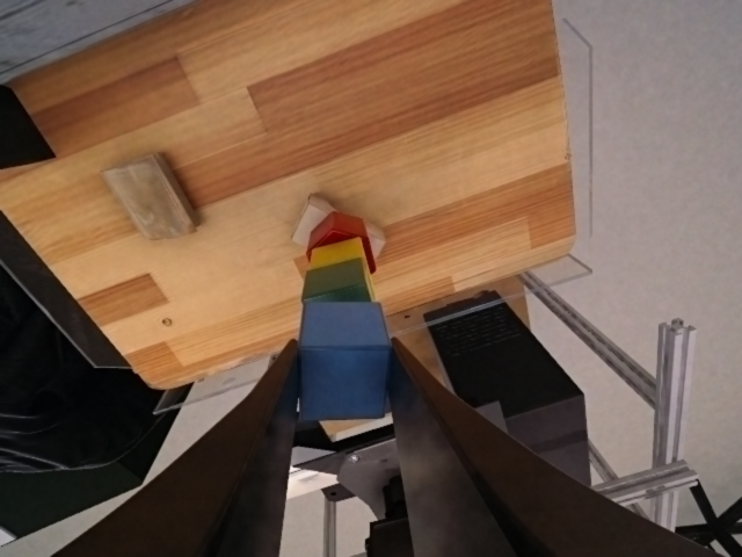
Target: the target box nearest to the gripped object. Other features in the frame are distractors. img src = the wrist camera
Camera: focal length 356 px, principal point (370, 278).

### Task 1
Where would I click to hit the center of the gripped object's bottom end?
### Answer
(341, 335)
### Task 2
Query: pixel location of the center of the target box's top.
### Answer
(341, 318)
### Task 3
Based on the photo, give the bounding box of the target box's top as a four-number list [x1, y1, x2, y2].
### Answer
[299, 282, 380, 351]
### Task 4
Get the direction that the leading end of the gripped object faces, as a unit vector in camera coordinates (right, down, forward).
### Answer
[-0.10, -0.45, 0.89]
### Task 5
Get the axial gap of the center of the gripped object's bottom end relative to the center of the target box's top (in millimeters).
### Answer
20.1 mm
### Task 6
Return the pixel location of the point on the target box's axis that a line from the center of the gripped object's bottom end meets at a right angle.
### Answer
(342, 346)
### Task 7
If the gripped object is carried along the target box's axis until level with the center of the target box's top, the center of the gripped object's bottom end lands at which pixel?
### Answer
(341, 308)
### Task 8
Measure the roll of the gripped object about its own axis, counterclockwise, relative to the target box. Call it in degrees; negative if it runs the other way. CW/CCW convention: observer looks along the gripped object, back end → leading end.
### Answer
-16
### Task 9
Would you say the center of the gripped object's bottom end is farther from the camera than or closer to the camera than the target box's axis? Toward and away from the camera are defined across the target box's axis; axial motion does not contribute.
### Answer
Closer
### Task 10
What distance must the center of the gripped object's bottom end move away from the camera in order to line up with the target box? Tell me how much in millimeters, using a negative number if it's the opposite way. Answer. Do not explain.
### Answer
5.1
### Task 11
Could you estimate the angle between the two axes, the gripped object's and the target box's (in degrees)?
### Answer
1°
